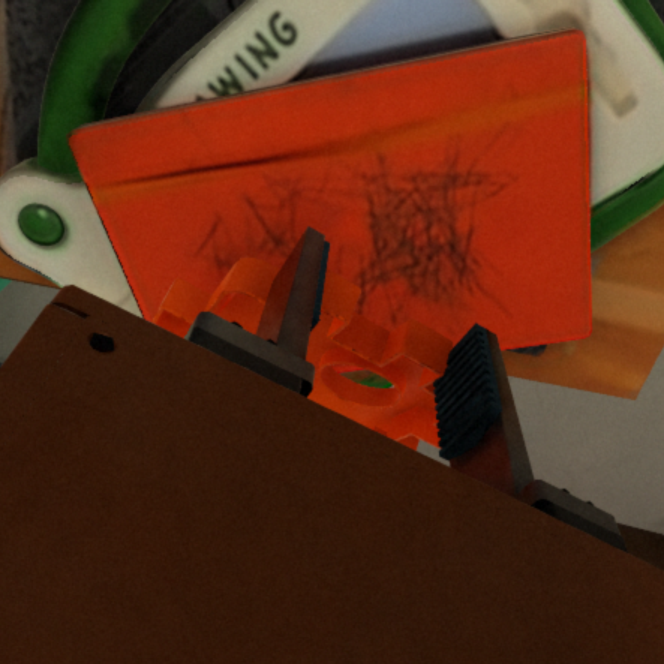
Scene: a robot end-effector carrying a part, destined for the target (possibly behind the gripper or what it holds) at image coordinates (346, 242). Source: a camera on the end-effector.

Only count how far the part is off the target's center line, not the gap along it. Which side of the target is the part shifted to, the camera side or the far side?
The far side, 28.5 mm.
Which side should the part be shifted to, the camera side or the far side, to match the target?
The camera side, 28.5 mm.
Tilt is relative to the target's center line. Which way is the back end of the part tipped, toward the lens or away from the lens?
Away from the lens
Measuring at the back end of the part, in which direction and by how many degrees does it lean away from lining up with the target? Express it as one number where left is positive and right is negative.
+11°
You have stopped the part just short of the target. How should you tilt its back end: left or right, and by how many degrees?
Right, 11°
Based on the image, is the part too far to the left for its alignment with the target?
Yes
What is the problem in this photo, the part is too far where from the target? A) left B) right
A
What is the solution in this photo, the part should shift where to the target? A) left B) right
B
